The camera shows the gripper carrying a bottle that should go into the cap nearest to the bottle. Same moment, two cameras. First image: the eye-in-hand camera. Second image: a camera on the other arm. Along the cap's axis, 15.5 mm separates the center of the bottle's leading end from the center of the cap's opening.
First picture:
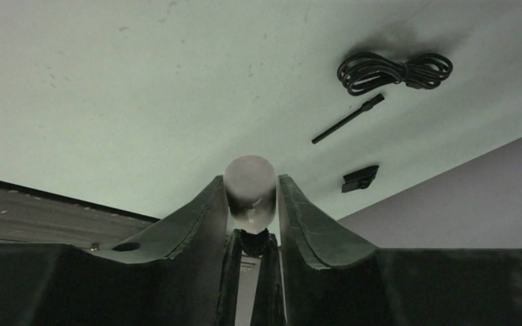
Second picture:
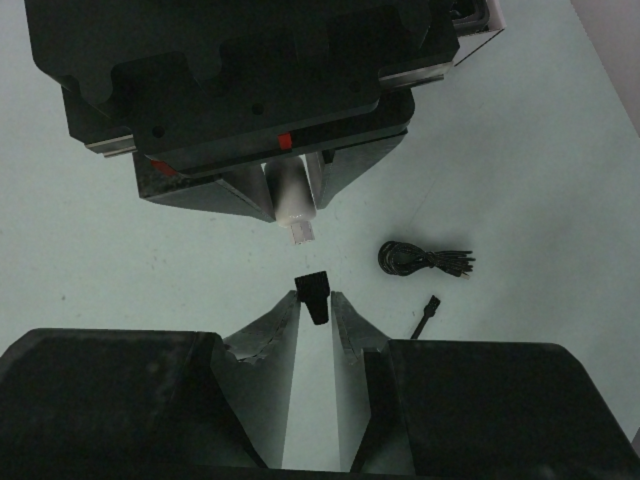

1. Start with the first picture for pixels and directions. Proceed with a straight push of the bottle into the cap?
Yes. It's lined up and straight, so guide it straight in.
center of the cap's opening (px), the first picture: (254, 235)
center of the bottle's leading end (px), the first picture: (254, 222)
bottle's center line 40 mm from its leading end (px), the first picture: (249, 176)
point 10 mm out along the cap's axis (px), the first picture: (253, 226)
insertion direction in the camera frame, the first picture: [0.01, 0.58, 0.82]
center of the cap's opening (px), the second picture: (309, 274)
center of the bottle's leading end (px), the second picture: (303, 242)
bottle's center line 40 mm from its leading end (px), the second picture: (283, 165)
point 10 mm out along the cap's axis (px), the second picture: (305, 254)
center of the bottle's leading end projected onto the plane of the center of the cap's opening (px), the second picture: (310, 274)
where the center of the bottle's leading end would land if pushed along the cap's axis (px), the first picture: (255, 235)
